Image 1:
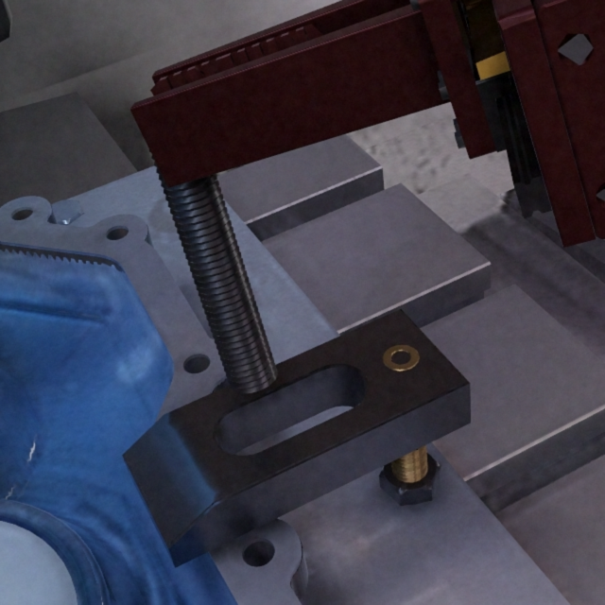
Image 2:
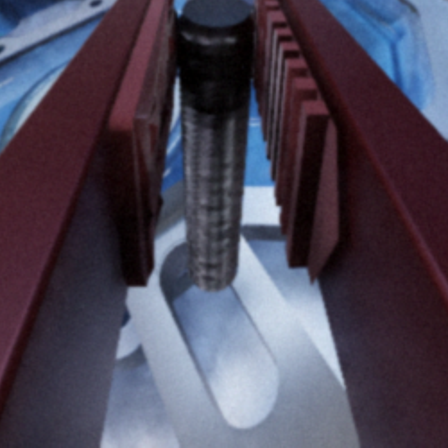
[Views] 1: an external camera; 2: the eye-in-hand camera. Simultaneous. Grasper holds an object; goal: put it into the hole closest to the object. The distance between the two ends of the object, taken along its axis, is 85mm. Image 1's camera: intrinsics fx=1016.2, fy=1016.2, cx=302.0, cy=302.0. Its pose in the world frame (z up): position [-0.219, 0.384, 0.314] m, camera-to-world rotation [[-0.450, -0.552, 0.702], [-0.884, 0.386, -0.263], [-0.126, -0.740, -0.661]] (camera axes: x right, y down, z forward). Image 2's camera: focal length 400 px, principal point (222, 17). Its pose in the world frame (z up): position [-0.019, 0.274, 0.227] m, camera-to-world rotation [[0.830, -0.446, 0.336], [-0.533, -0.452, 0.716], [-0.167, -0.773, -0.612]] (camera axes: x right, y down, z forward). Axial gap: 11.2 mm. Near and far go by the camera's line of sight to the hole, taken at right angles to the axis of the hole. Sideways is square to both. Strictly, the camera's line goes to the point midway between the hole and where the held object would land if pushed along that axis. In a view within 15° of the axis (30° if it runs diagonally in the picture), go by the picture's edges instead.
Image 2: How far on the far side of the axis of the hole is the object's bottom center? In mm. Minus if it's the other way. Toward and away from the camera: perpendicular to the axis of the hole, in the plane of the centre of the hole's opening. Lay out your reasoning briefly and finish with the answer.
Image 2: bottom at (212, 264), hole at (213, 320)
Image 1: bottom at (253, 378), hole at (293, 407)
Let g be the gap along the axis, d the offset away from image 2's camera, and s the offset to the right in image 2
s ≈ 7.0 mm
In image 2 it looks 10.6 mm out along the axis: 0.31 g + 0.95 d - 0.07 s = 10.6
In image 1 it looks 10.8 mm out along the axis: 0.68 g - 0.21 d + 0.7 s = 10.8
Solving: g = 11.2 mm, d = 8.0 mm
=> 8.0

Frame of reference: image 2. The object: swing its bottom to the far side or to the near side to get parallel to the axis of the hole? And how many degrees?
1° to the far side

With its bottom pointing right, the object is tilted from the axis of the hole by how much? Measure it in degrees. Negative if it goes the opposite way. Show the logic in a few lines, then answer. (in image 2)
Bottom at (212, 264)
50 mm back along its center line: (214, 143)
If it were straight, that would be at (170, 171)
The difference has a component of 53.2 px right
At about 4.64 px/mm, that's 53.2 / 4.64 = 11.5 mm
Its top leans asin(11.5 / 50) = 13° that way, so its bottom points left
=> -13
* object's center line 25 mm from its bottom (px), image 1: (230, 307)
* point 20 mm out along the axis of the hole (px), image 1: (283, 360)
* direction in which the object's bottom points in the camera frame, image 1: [0.24, 0.84, 0.49]
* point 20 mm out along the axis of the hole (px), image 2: (199, 296)
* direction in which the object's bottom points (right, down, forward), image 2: [-0.02, 0.86, 0.51]
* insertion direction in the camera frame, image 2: [0.17, 0.77, 0.61]
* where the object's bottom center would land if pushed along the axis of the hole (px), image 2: (219, 278)
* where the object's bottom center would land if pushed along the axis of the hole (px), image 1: (259, 403)

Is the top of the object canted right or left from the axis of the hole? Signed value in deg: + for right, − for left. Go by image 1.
-5

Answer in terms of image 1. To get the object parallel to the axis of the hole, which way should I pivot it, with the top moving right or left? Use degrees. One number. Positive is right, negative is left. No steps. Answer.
5
